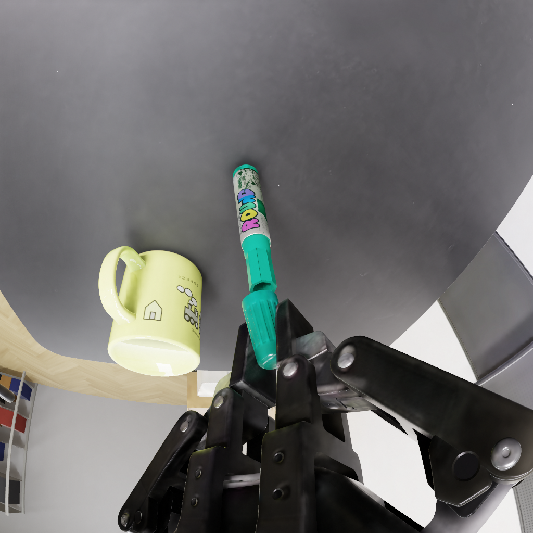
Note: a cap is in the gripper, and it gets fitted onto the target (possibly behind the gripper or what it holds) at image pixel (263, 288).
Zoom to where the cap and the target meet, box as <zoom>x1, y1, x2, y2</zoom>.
<zoom>210, 270, 330, 390</zoom>
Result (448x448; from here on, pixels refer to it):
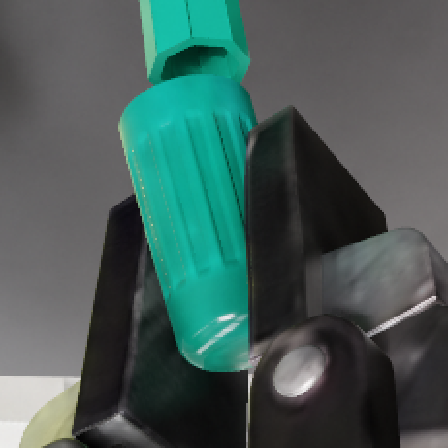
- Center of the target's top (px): [199, 70]
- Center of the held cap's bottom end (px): [184, 116]
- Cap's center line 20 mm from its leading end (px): [220, 252]
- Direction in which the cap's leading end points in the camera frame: [-0.22, -0.72, 0.66]
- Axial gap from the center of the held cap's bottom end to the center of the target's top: 3 mm
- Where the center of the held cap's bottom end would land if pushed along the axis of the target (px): [181, 95]
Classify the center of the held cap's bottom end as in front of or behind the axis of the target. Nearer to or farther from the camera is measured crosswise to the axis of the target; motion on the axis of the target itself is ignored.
Behind
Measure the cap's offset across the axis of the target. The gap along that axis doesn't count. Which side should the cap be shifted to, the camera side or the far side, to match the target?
The camera side, 5 mm.
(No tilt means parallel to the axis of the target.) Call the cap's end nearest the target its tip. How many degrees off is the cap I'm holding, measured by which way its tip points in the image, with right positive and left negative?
-5°
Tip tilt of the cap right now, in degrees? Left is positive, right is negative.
+5°
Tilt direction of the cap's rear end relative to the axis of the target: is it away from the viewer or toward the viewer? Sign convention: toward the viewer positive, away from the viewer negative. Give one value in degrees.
-1
